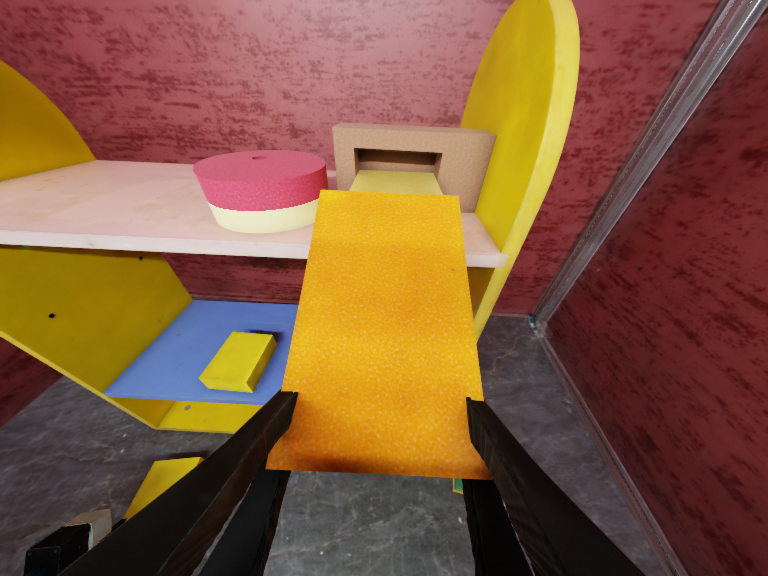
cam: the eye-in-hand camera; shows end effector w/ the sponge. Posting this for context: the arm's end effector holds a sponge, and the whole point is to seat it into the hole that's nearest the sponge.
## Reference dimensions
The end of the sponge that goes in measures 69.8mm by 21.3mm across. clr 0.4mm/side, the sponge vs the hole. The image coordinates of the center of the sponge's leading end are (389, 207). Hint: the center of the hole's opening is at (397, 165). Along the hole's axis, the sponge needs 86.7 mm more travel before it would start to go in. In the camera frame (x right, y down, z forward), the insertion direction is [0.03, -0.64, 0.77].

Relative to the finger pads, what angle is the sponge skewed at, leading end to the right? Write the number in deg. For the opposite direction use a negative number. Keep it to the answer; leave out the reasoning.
-1
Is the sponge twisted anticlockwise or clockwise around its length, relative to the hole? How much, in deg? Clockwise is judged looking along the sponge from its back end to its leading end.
anticlockwise, 1°
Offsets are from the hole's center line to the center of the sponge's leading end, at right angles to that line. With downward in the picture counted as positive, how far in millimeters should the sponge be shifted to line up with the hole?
-2 mm
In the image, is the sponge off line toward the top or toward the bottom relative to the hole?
Toward the bottom
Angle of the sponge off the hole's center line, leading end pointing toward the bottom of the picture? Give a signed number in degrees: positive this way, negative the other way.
-26
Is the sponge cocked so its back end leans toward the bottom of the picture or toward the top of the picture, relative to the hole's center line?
down
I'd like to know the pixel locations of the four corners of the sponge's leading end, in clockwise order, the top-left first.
(320, 189), (458, 194), (447, 222), (329, 218)
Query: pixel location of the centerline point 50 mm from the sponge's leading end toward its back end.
(385, 291)
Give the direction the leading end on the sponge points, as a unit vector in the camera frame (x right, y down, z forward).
[0.04, -0.91, 0.40]
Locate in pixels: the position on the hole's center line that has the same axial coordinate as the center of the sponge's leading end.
(399, 203)
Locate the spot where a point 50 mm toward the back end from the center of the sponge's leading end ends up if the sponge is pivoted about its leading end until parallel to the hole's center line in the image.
(387, 256)
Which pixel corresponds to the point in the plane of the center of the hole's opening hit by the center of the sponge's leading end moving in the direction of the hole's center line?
(390, 168)
